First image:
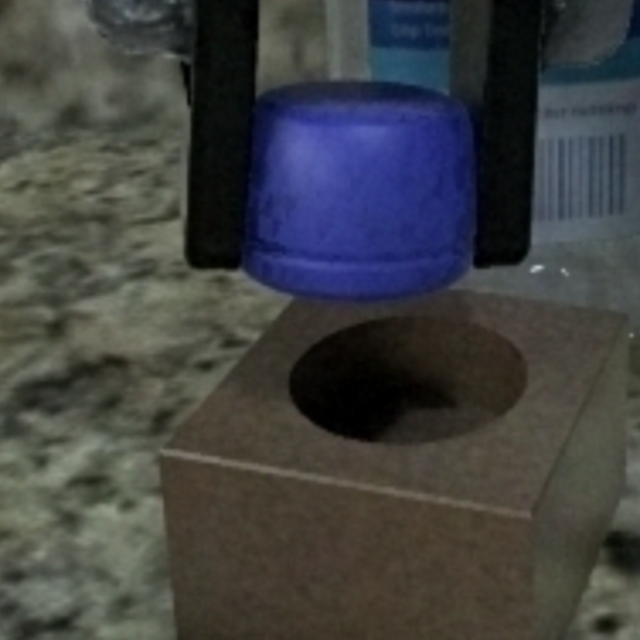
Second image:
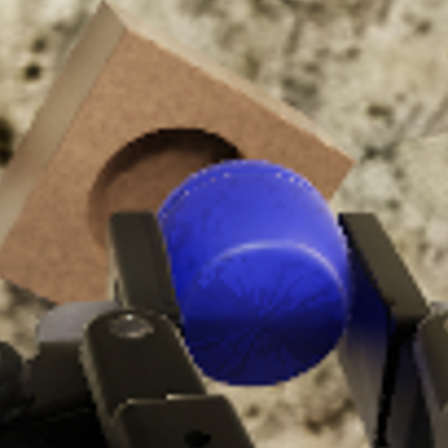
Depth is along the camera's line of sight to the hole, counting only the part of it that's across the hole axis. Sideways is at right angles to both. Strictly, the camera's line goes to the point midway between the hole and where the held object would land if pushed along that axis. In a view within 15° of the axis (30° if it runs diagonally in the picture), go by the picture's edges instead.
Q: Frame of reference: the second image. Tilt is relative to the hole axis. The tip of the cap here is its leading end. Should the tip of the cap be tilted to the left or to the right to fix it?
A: The tip should be tilted to the left.

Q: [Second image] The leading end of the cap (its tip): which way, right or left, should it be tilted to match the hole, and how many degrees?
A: Left, 10°

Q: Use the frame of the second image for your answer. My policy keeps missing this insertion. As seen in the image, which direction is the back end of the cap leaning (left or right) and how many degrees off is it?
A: Left, 10 degrees

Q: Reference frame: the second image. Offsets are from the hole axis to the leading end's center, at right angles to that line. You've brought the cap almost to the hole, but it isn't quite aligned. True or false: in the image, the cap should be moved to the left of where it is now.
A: True

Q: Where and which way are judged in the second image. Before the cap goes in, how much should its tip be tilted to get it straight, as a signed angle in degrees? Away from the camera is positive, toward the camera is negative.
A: +5°
